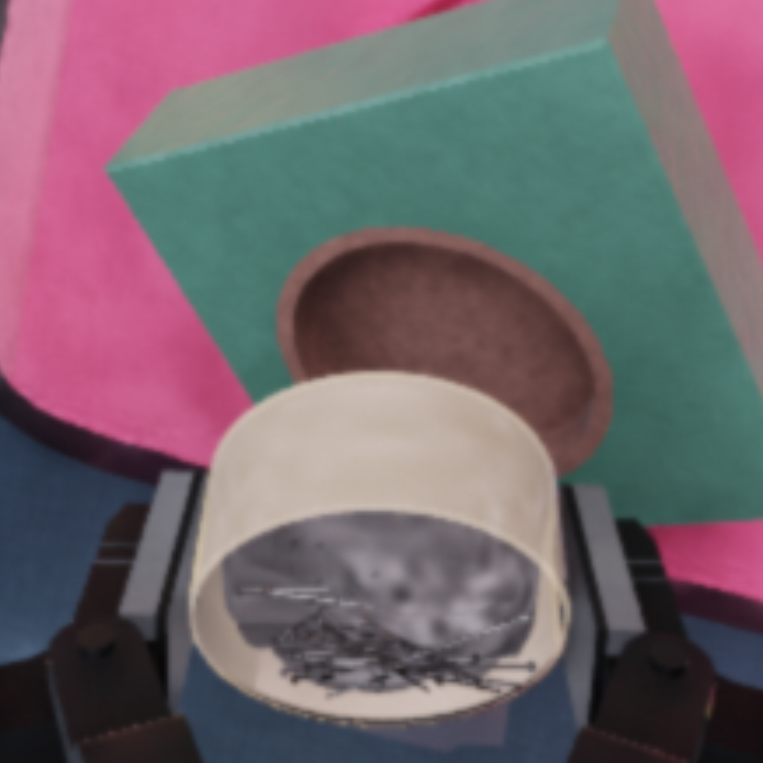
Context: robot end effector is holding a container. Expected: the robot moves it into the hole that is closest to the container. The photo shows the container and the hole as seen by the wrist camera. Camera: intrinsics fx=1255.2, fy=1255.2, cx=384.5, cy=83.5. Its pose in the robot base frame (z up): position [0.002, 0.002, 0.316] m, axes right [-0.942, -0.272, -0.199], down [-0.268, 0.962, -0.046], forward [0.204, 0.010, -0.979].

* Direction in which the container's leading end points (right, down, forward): [0.02, -0.57, 0.82]

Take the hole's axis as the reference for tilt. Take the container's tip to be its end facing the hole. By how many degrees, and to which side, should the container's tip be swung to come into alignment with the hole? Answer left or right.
18 degrees, right

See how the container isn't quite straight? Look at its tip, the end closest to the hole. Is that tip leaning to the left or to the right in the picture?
Left

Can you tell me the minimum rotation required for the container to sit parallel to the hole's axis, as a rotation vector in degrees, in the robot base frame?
[0, 15, -10]

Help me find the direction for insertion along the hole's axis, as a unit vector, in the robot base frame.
[0.00, -0.58, -0.82]
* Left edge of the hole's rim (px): (295, 304)
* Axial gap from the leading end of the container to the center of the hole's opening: 33.8 mm

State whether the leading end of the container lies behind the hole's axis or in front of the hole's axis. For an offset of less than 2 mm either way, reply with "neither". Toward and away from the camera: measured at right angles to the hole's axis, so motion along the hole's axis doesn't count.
In front

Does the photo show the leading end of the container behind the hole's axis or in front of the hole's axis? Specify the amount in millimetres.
In front, 4.0 mm
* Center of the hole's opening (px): (438, 367)
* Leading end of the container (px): (382, 489)
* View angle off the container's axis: 53 deg
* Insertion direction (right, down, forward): [0.32, -0.52, 0.79]
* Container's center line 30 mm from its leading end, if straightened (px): (317, 645)
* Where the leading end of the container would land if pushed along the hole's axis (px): (439, 351)
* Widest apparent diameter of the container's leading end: 346 px
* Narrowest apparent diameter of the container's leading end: 221 px
